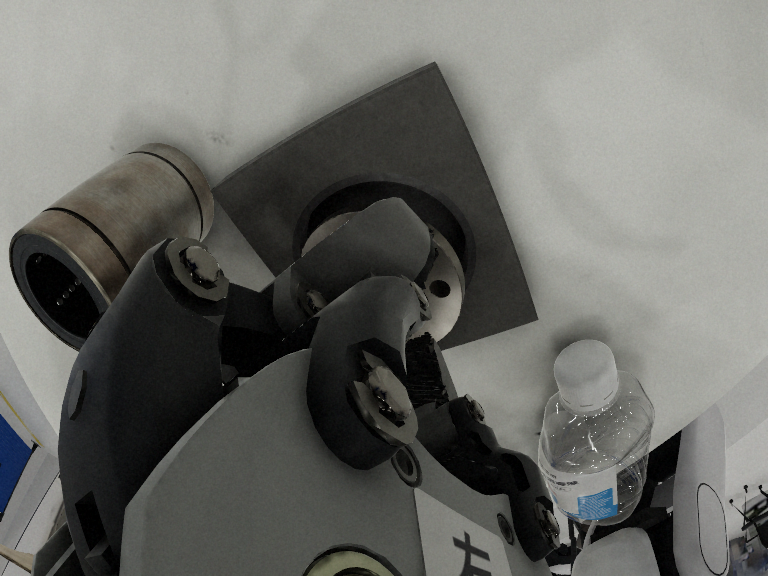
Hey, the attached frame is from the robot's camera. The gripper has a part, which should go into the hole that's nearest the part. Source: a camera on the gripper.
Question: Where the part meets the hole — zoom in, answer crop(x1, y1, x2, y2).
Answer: crop(190, 70, 540, 420)
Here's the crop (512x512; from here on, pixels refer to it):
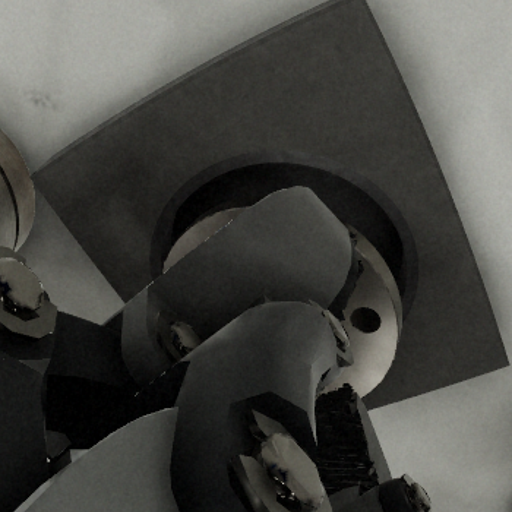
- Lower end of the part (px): [280, 307]
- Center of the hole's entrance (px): [282, 278]
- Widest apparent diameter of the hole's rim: 247 px
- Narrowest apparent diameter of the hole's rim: 205 px
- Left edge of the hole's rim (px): [160, 261]
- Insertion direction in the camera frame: [0.08, -0.61, 0.79]
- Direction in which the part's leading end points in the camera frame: [0.29, -0.58, 0.76]
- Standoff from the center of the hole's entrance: 10.8 mm
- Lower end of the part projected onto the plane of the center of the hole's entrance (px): [284, 281]

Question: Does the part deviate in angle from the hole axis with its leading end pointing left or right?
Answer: Right

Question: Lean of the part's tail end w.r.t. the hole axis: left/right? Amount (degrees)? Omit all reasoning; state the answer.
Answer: 12° left

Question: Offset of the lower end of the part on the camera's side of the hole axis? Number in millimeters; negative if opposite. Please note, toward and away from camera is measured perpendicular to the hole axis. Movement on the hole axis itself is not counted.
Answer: -0.6
